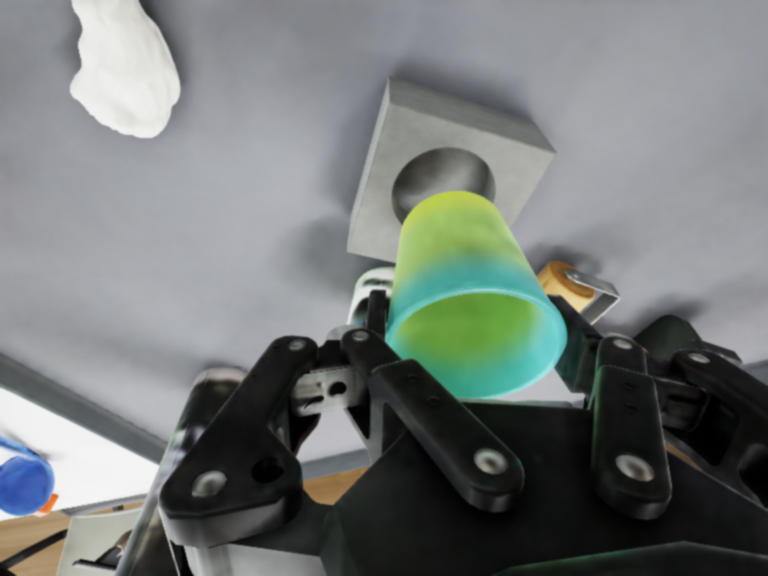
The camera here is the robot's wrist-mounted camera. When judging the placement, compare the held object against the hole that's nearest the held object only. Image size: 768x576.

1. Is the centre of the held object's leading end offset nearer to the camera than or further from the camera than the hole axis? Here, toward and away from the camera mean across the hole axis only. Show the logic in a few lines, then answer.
Leading end at [451, 234], hole at [443, 197]
Gap along the axis ≈ 23.9 mm
Pushed straight in, it lands at [446, 209]
Its miss has a component of 12.2 px further from the camera
Scale that way ≈ 1.58 px/mm
Offset = 12.2 / 1.58 = 7.7 mm
Answer: Further
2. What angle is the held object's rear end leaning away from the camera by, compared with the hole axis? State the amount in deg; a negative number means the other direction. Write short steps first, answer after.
Leading end at [451, 234]
50 mm back along its center line: [463, 304]
If it were straight, that would be at [465, 305]
The difference has a component of 1.1 px nearer to the camera
At about 1.67 px/mm, that's 1.1 / 1.67 = 0.7 mm
Its rear end leans asin(0.7 / 50) = 1° that way, so its leading end points further from the camera
Answer: -1
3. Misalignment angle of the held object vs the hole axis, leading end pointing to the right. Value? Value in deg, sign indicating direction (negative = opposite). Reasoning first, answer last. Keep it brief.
Leading end at [451, 234]
50 mm back along its center line: [463, 304]
If it were straight, that would be at [465, 305]
The difference has a component of 2.2 px to the left
At about 2.47 px/mm, that's 2.2 / 2.47 = 0.9 mm
Its rear end leans asin(0.9 / 50) = 1° that way, so its leading end points to the right
Answer: 1
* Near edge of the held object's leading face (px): [442, 190]
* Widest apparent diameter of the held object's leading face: 102 px
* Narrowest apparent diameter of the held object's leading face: 82 px
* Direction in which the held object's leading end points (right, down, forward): [0.03, -0.68, 0.73]
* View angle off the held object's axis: 36°
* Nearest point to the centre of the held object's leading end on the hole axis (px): [448, 222]
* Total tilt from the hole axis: 1°
